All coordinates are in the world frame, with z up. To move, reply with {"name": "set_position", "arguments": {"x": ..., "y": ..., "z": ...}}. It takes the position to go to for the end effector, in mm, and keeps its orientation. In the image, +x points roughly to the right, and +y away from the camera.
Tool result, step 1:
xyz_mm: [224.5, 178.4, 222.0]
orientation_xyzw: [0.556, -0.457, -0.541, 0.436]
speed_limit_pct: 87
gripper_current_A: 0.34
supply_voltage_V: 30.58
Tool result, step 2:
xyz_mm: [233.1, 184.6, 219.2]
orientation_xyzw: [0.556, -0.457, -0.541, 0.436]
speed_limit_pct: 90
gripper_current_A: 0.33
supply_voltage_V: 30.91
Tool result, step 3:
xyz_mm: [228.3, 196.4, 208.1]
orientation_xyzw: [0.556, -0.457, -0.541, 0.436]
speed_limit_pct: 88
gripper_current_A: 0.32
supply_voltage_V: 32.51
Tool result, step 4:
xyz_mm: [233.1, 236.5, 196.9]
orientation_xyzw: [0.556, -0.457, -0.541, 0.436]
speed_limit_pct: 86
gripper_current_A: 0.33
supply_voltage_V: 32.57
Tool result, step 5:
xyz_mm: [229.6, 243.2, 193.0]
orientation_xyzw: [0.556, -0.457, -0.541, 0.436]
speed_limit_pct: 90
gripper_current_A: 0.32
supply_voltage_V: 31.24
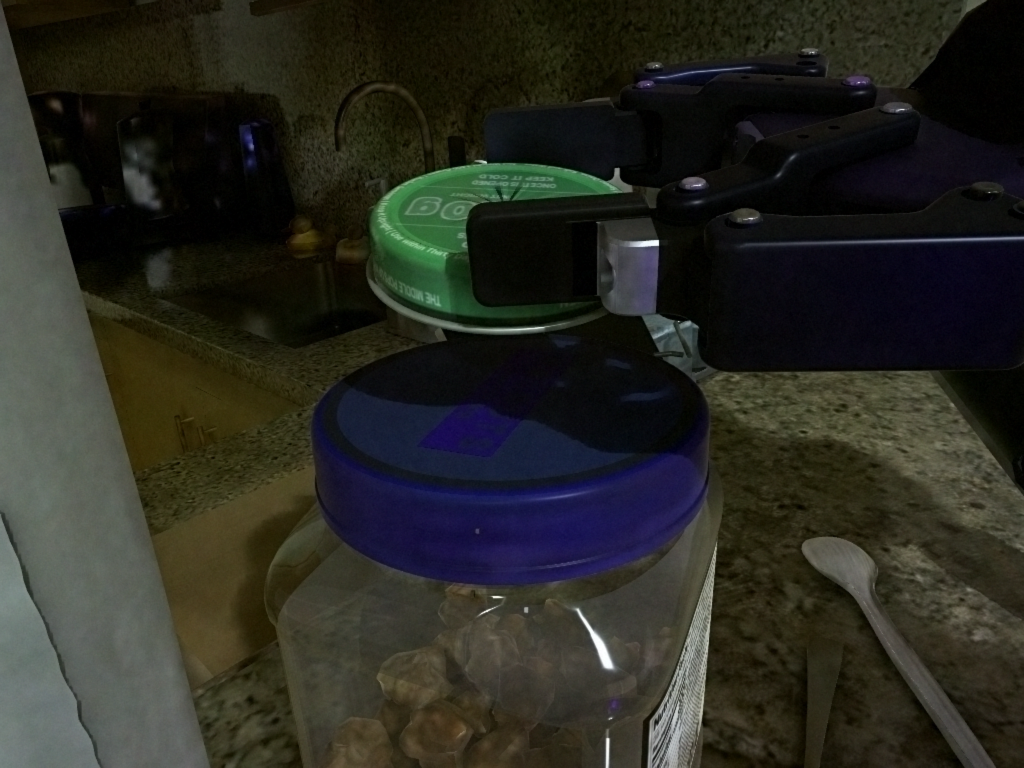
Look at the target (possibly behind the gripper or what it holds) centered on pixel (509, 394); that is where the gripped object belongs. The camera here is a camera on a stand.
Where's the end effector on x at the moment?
229.6
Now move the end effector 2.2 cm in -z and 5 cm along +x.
{"name": "set_position", "arguments": {"x": 279.6, "y": 243.2, "z": 171.0}}
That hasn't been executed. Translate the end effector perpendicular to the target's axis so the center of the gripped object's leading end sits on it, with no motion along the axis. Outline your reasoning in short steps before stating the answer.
Now at [229.6, 243.2, 193.0]
Move by [-0.4, 0.2, 0.0]
x: 229.6 - 0.4 = 229.2
y: 243.2 + 0.2 = 243.4
z: 193.0 + 0.0 = 193.0
So: {"name": "set_position", "arguments": {"x": 229.2, "y": 243.4, "z": 193.0}}
